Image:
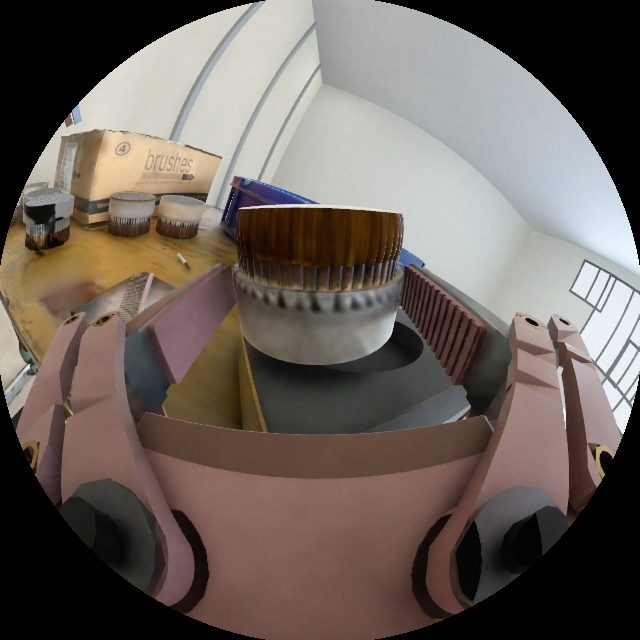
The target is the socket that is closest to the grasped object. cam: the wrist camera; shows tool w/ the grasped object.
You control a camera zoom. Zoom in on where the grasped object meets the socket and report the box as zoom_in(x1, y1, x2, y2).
zoom_in(150, 130, 510, 490)
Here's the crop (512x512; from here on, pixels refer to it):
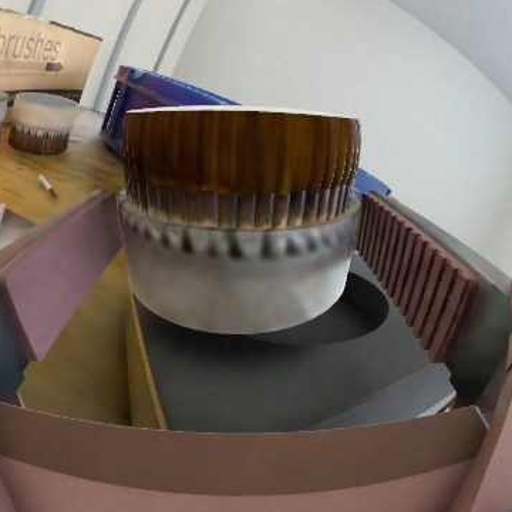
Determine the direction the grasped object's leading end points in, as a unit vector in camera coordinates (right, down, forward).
[-0.03, 0.86, 0.51]
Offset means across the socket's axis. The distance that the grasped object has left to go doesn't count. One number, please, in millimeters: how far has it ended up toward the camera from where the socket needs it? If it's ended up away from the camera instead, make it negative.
+11 mm
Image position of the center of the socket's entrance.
[291, 289]
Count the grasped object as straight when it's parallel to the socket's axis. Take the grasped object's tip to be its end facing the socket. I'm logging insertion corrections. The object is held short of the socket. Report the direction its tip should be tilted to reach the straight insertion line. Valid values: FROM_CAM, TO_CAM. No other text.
TO_CAM
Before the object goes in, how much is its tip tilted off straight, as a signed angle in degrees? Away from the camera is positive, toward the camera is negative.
+10°
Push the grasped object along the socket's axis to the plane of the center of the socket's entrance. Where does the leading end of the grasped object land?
[236, 297]
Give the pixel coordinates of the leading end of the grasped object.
[237, 262]
